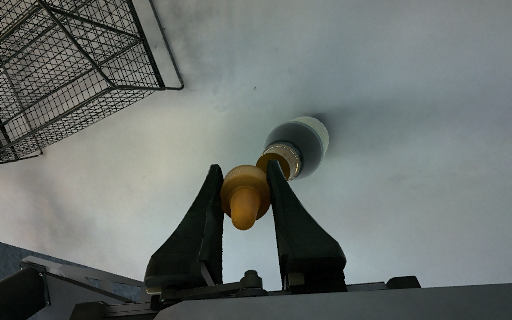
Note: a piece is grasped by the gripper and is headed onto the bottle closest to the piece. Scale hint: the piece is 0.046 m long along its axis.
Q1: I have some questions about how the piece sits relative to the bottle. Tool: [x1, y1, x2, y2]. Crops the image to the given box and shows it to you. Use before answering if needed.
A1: [160, 120, 300, 260]
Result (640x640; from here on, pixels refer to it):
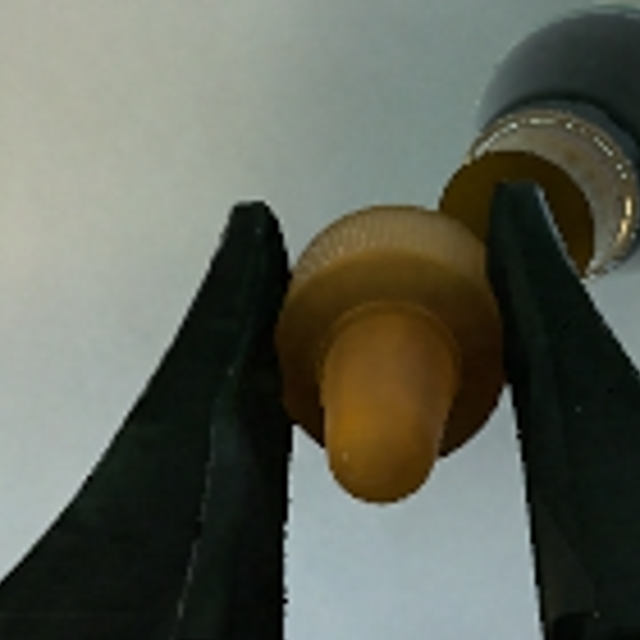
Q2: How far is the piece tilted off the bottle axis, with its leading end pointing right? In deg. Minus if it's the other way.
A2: -19
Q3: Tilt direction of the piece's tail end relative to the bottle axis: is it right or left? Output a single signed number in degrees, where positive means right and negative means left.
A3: 19
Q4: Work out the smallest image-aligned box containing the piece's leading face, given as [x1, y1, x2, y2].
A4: [286, 202, 505, 408]
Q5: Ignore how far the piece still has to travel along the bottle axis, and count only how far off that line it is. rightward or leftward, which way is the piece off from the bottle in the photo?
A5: leftward
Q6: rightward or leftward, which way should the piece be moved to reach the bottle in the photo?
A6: rightward
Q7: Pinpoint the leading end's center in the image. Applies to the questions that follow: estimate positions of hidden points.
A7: (396, 308)
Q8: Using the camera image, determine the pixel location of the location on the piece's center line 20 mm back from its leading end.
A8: (390, 367)
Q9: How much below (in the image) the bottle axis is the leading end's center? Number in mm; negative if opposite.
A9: 6.9
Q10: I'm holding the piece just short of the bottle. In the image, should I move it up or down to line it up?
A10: up
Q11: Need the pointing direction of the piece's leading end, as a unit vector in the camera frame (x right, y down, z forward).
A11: [0.00, -0.26, 0.97]
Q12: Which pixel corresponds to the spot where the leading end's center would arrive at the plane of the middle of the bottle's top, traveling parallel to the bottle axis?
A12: (443, 267)
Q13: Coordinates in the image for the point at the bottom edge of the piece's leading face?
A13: (397, 408)
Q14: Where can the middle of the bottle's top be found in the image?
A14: (514, 231)
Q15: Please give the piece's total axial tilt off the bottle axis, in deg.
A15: 19
